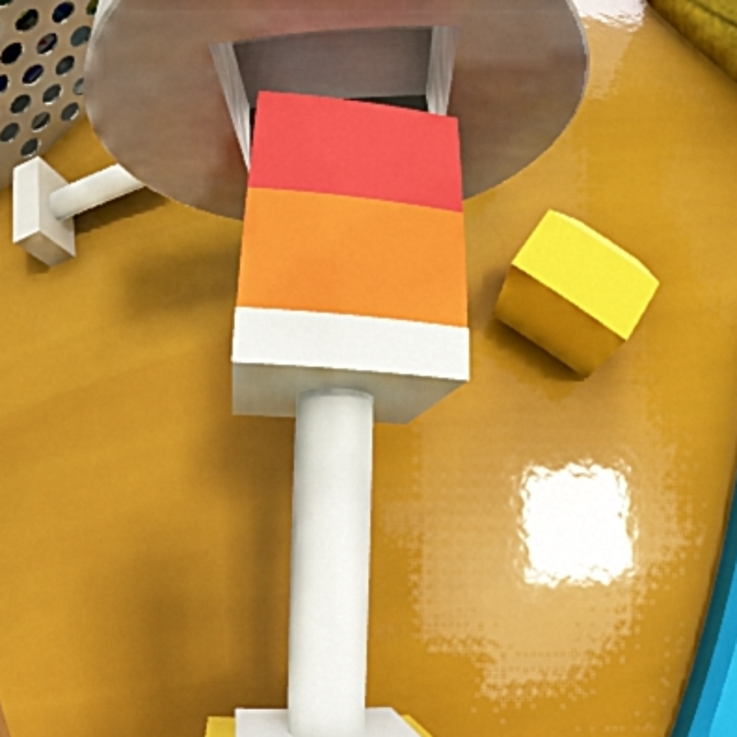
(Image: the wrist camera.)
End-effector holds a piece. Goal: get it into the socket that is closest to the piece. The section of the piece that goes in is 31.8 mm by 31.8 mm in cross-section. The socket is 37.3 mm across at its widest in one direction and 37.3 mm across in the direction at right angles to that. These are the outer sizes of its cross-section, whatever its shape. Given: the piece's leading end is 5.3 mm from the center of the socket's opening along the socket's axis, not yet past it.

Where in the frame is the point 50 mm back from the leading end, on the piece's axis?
(334, 422)

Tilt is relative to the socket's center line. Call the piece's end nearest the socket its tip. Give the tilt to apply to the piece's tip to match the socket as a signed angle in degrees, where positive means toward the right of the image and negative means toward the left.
-5.7°

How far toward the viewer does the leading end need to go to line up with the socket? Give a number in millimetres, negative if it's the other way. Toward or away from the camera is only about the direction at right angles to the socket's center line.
8.2

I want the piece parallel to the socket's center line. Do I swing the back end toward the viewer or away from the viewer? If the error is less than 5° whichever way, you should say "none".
none

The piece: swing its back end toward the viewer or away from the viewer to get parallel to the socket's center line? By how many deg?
toward, 1.0°

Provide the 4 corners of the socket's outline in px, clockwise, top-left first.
(208, 45), (459, 26), (438, 162), (250, 176)

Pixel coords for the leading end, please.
(342, 156)

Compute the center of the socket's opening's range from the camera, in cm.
11.5 cm

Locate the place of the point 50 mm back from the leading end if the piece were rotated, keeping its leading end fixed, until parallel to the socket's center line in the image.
(366, 420)

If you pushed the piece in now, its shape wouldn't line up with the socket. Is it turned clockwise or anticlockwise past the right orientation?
It's turned clockwise past it.

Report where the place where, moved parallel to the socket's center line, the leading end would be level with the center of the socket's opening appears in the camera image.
(340, 134)

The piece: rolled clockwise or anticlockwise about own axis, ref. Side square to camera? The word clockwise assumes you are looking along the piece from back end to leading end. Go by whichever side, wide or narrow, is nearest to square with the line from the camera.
clockwise

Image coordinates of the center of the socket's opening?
(339, 106)

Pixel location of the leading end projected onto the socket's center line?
(342, 128)
